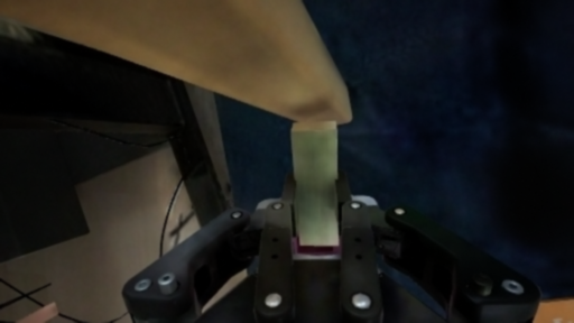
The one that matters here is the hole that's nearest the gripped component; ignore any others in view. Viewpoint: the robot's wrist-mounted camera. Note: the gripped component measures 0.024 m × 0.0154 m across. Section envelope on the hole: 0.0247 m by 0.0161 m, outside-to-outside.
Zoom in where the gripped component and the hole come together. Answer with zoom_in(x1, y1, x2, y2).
zoom_in(210, 133, 400, 323)
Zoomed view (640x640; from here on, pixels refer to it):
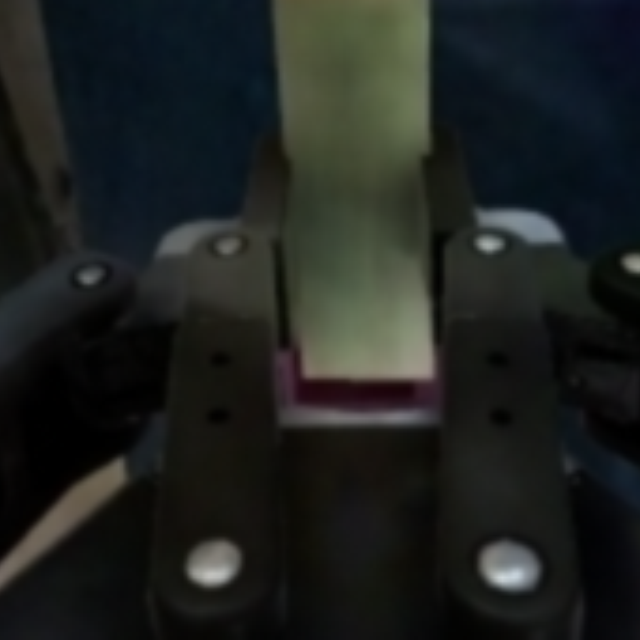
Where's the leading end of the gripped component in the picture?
(368, 353)
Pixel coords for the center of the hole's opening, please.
(355, 373)
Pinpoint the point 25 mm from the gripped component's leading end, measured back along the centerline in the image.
(363, 241)
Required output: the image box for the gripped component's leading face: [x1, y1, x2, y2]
[303, 328, 433, 381]
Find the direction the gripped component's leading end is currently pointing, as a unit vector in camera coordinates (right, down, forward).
[0.08, 0.91, 0.41]
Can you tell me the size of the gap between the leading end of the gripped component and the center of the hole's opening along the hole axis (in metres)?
0.0069
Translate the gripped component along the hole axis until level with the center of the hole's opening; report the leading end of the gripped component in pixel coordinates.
(370, 382)
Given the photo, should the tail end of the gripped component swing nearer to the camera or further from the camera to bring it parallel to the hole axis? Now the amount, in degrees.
0°
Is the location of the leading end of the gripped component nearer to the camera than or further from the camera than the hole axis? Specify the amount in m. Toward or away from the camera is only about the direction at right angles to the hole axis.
0.0028 m nearer
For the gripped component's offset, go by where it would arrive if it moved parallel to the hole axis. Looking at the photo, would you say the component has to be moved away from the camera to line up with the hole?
Yes
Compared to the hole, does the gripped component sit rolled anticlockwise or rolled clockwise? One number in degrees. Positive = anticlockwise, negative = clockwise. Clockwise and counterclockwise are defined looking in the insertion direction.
-5
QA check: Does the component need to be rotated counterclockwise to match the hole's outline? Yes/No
Yes
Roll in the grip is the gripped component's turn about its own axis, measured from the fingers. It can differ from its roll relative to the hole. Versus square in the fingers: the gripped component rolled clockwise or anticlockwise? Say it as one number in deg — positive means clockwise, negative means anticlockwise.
2
